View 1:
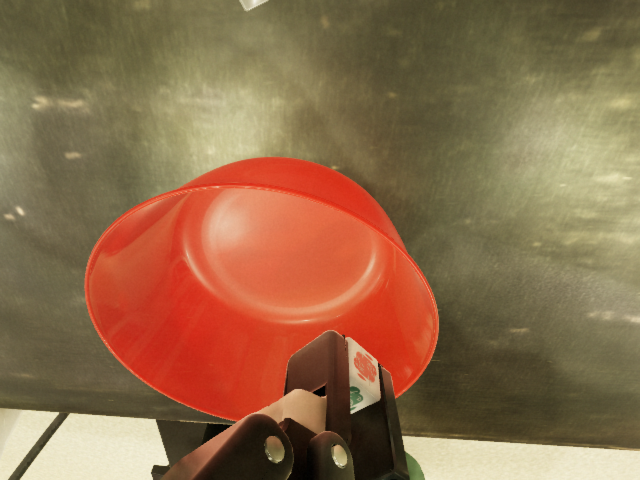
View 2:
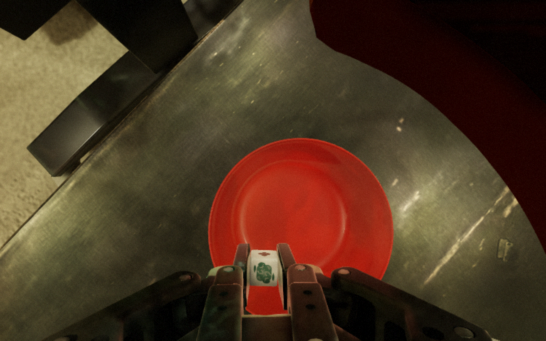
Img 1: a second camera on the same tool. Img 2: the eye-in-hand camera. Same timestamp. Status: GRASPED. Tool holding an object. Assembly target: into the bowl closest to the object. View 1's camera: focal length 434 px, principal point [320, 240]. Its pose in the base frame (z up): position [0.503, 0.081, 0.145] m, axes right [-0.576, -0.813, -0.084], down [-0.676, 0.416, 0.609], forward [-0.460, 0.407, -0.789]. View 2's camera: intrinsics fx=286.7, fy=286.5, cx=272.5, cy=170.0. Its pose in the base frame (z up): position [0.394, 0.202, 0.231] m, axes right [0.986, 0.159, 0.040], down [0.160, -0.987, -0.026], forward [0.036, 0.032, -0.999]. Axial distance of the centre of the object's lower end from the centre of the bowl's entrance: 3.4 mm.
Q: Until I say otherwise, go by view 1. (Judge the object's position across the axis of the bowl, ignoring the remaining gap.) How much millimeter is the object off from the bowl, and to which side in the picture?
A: 30 mm to the right
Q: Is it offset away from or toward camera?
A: Away
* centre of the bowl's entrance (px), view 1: [259, 334]
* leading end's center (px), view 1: [345, 357]
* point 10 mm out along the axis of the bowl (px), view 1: [253, 358]
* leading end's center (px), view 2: [263, 262]
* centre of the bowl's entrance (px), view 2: [301, 231]
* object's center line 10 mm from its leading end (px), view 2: [263, 268]
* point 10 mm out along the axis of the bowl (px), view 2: [304, 235]
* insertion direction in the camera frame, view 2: [-0.04, 0.03, 1.00]
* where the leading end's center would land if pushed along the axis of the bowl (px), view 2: [263, 260]
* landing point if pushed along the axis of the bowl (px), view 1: [346, 349]
